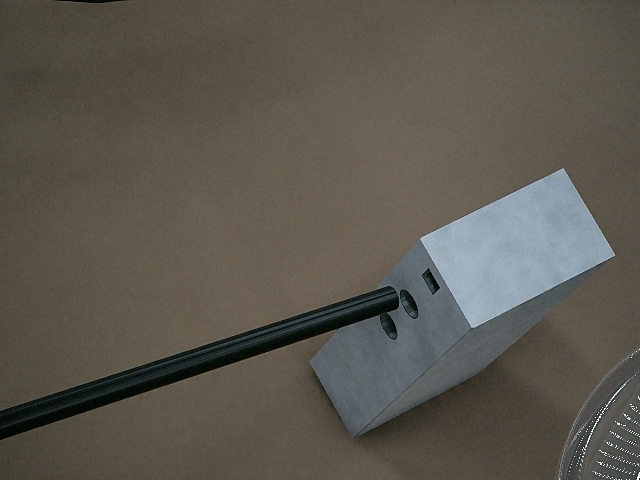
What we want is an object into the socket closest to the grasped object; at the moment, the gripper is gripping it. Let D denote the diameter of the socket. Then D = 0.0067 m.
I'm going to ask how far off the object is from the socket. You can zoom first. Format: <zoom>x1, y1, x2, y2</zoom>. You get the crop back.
<zoom>270, 200, 420, 350</zoom>
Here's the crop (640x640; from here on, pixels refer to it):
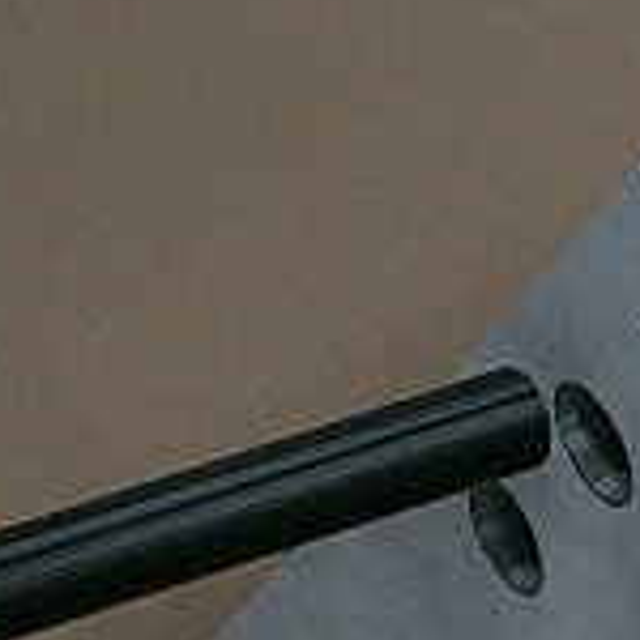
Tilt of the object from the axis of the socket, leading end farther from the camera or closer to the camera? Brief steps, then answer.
If it were straight, the object would be seen about 66° from end-on
It's seen about 55° from end-on
Its back end leans 66 - 55 = 11° closer to the camera, so its leading end points farther from the camera
=> farther
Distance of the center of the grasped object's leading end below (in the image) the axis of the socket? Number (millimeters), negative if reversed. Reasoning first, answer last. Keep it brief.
Leading end at [518, 418], socket at [593, 444]
Gap along the axis ≈ 3.5 mm
Pushed straight in, it lands at [570, 392]
Its miss has a component of 56.9 px up in the image
Scale that way ≈ 18.45 px/mm
Offset = 56.9 / 18.45 = 3.1 mm
=> -3.1
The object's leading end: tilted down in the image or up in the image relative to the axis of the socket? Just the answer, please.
down
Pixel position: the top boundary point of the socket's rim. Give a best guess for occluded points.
[565, 388]
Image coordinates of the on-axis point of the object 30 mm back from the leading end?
[71, 563]
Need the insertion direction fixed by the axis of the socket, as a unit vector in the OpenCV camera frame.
[0.83, -0.40, 0.39]
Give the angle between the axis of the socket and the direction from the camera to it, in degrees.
66°
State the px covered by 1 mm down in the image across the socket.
18.4
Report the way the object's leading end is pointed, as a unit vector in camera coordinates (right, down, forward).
[0.80, -0.24, 0.55]
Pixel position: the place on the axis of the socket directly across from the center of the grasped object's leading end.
[541, 470]
